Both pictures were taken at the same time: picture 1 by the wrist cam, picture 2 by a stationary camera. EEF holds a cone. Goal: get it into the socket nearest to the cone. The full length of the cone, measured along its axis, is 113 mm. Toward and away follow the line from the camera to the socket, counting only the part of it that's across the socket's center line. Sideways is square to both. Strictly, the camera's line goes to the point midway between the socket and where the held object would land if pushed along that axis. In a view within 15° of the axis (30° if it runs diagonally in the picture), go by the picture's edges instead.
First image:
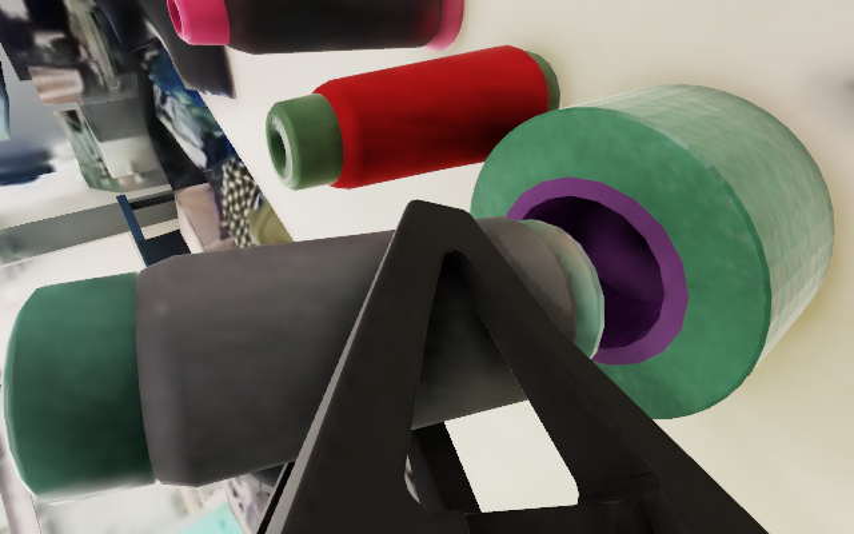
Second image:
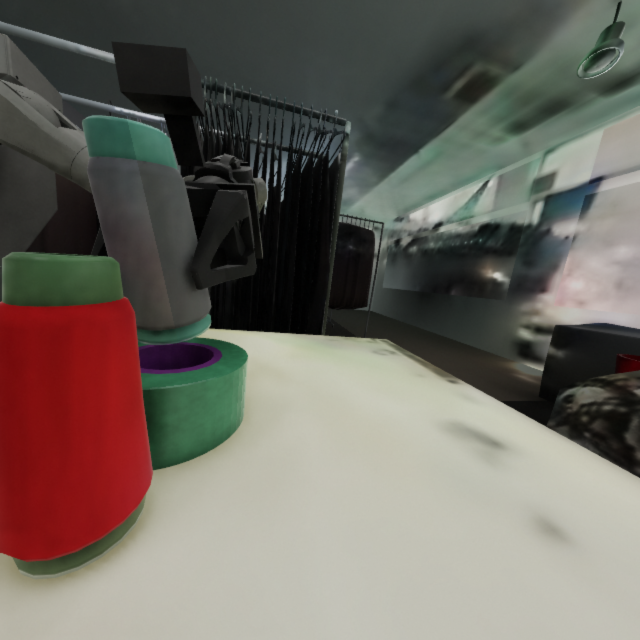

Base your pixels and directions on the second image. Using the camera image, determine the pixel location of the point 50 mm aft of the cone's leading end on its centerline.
[155, 254]
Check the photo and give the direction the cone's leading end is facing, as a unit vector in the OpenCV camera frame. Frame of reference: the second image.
[-0.05, 0.90, 0.43]
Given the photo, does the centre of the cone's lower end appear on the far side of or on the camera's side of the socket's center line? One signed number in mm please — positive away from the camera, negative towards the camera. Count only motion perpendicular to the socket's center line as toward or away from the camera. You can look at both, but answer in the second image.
0
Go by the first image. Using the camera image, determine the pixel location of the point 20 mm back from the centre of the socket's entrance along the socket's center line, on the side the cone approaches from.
[536, 298]
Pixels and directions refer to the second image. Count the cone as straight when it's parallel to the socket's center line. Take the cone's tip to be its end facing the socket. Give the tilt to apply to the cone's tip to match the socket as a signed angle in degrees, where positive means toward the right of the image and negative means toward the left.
-11°
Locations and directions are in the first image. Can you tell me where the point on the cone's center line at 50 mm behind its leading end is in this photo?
[379, 323]
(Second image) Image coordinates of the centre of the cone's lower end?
[174, 327]
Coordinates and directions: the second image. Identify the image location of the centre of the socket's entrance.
[173, 355]
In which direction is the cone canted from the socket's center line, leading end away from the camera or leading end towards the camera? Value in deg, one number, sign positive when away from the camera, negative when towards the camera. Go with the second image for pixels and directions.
12
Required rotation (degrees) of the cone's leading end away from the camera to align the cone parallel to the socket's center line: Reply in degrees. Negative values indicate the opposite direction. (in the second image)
-12
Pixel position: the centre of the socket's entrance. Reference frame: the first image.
[576, 274]
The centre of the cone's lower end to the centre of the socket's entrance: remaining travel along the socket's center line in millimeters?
21 mm
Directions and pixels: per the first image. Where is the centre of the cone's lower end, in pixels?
[534, 300]
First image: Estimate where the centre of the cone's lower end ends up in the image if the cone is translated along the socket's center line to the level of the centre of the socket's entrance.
[576, 275]
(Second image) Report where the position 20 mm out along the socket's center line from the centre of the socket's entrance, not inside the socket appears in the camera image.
[174, 328]
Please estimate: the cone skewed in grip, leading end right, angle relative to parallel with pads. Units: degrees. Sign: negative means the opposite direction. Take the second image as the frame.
-1
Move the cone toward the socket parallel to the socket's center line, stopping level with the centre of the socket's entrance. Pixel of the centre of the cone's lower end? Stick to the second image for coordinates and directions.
[174, 355]
